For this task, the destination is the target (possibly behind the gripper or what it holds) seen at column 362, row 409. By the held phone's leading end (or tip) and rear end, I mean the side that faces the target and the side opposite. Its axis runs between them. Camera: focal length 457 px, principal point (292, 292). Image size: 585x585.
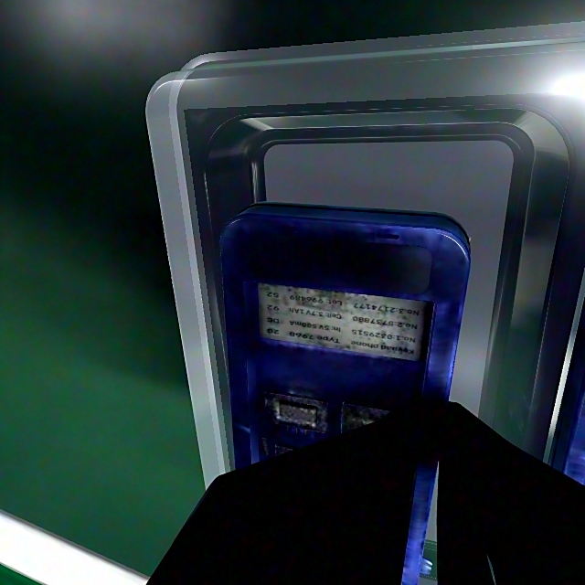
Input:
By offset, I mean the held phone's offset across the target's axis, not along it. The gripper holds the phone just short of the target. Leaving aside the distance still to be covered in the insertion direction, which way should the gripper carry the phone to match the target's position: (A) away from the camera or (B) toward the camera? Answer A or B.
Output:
B

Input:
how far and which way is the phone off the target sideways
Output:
4 mm left

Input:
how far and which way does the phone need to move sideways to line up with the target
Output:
4 mm right

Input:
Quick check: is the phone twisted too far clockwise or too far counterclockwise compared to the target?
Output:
clockwise

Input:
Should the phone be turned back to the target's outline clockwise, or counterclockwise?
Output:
counterclockwise

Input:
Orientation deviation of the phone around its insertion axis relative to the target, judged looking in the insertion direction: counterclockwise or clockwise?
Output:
clockwise
